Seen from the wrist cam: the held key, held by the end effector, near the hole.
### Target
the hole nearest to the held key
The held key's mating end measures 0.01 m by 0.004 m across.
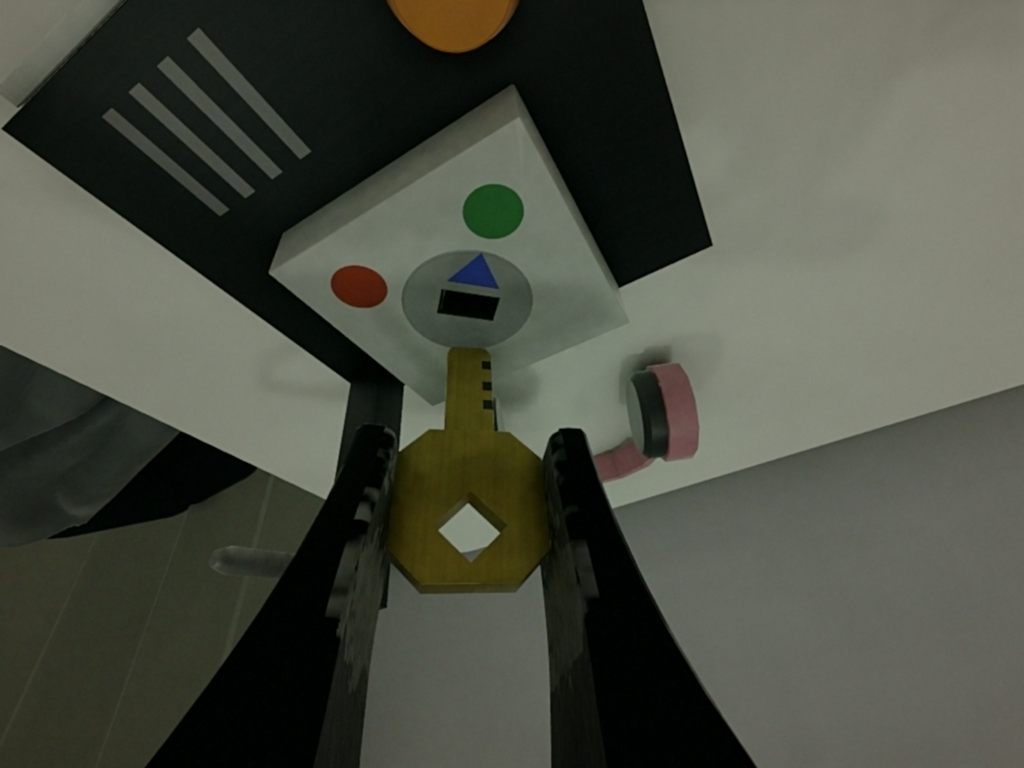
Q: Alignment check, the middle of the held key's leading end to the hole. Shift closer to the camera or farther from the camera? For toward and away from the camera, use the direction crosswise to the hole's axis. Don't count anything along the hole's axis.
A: closer
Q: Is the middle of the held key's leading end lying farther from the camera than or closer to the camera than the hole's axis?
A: farther
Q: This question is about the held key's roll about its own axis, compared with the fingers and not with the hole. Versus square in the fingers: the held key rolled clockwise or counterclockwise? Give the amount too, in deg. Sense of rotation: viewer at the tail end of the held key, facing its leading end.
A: 3° clockwise
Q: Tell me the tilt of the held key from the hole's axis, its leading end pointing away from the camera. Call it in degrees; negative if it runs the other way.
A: 0
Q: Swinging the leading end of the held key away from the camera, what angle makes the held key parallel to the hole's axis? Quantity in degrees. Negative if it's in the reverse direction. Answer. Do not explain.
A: 0
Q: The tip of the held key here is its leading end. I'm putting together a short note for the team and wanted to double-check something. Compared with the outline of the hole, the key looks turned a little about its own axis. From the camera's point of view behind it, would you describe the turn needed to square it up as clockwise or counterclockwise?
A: Clockwise
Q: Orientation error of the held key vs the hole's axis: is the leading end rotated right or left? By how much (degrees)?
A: 1° right
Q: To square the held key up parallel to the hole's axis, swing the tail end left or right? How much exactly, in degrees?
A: 1° right
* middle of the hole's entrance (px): (468, 305)
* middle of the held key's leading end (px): (468, 349)
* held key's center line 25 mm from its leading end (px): (468, 440)
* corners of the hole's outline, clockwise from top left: (443, 291), (496, 299), (490, 318), (439, 311)
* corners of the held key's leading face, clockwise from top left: (449, 344), (488, 346), (486, 355), (448, 353)
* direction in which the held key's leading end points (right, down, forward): [-0.06, -0.77, 0.63]
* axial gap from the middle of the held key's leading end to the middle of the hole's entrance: 6.5 mm
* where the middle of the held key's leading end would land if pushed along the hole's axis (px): (467, 330)
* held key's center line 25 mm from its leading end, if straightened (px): (470, 440)
